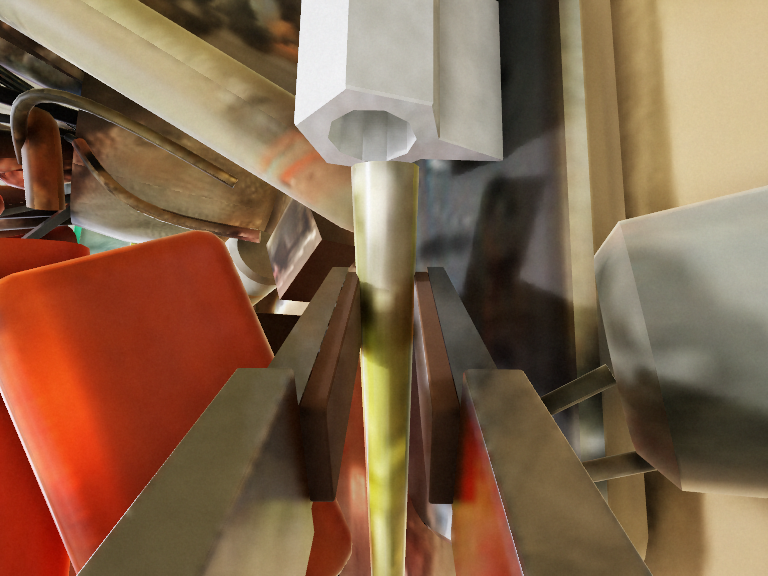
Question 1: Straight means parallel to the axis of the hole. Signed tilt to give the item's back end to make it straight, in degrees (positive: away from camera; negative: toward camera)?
-18°
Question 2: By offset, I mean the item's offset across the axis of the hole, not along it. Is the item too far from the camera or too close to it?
Too close to the camera, by 2.4 mm.
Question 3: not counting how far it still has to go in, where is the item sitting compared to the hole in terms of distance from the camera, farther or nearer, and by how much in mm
nearer, 2.4 mm
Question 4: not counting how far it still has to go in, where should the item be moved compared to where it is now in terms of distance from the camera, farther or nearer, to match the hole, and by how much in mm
farther, 2.4 mm
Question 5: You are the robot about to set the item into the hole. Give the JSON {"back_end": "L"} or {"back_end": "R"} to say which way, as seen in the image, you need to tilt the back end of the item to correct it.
{"back_end": "L"}
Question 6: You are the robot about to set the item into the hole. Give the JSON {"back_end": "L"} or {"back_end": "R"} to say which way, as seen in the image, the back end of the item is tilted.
{"back_end": "R"}
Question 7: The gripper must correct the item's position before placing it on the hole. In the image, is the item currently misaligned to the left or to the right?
To the right
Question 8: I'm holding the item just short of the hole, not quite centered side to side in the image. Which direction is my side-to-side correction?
Leftward.
